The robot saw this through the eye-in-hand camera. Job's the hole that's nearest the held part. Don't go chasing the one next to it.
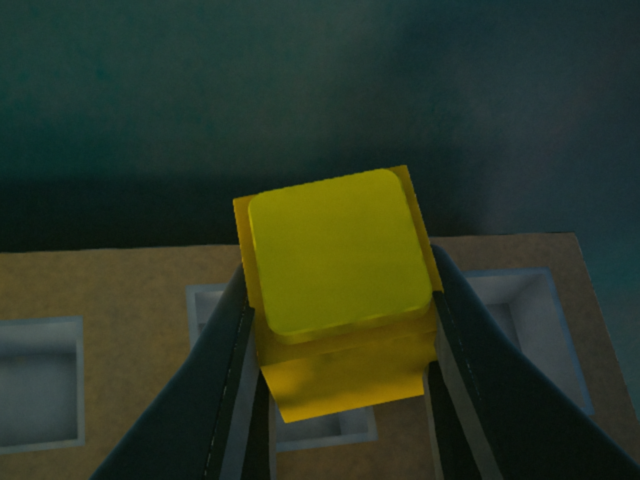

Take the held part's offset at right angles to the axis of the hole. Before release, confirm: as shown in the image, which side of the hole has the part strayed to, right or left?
Right
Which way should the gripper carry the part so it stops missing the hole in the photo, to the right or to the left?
It should carry it to the left.
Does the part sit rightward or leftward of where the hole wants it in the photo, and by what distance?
Rightward, 10.6 mm
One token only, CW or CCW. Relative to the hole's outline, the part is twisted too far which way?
CCW
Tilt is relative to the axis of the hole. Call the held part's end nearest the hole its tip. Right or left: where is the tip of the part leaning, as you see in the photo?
right
